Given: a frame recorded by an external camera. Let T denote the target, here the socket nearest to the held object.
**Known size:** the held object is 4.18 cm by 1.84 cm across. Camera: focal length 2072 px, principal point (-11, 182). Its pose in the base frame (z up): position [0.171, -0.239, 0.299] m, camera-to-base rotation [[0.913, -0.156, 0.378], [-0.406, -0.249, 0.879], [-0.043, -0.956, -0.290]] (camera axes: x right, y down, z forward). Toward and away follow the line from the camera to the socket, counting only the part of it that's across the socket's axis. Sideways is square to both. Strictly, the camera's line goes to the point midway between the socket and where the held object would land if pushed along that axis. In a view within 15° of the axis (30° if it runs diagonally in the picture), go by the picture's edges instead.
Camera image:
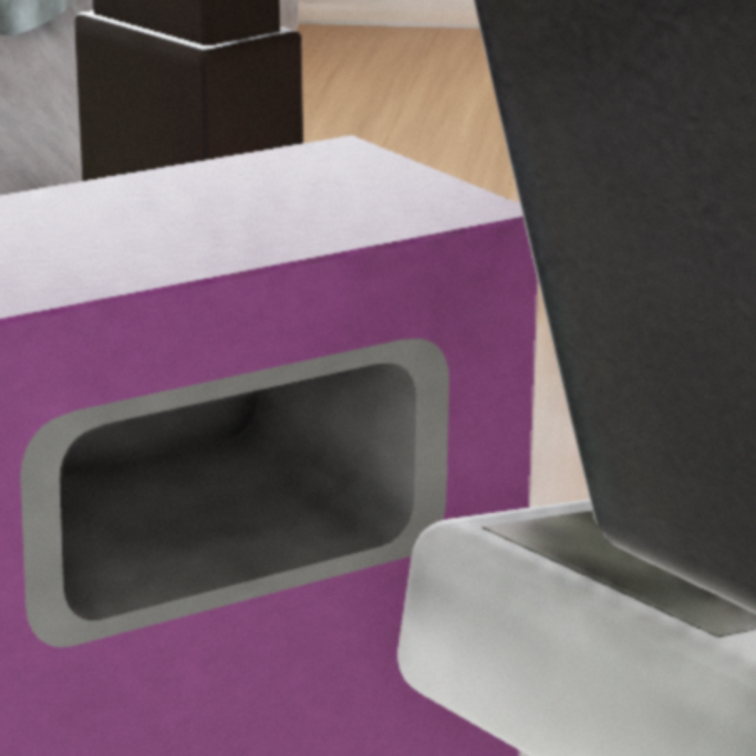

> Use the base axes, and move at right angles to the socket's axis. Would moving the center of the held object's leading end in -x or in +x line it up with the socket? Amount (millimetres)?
-x, 15.8 mm

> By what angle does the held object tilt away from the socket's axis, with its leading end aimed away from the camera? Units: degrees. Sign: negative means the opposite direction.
-6

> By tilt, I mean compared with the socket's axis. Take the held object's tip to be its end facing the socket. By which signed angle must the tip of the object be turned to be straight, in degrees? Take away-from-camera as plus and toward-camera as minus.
+6°

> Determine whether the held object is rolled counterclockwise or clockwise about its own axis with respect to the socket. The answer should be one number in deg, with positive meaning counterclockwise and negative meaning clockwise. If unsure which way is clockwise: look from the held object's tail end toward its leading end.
-10

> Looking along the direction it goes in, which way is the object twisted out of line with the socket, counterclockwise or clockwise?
It's twisted 10° clockwise out of line.

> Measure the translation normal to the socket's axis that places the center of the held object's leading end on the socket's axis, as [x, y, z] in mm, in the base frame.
[-15.8, 0.0, 0.2]

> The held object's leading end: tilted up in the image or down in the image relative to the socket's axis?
down

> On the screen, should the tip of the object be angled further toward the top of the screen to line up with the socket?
Yes

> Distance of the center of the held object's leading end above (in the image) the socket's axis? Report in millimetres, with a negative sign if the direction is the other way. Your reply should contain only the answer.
10.3

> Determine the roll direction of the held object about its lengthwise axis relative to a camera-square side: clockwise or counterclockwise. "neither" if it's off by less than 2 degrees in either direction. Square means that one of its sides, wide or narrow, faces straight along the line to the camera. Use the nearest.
counterclockwise

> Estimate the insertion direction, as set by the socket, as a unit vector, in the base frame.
[0.00, 1.00, 0.00]

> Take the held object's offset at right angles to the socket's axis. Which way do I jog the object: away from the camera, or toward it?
toward

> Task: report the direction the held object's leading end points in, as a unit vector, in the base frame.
[-0.16, 0.99, -0.02]

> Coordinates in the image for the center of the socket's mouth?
(244, 488)

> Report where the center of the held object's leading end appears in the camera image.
(532, 574)

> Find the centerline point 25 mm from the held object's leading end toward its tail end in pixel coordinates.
(729, 668)

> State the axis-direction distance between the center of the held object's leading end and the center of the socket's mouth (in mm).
32.2 mm

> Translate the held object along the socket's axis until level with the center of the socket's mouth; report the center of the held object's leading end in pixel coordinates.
(360, 462)
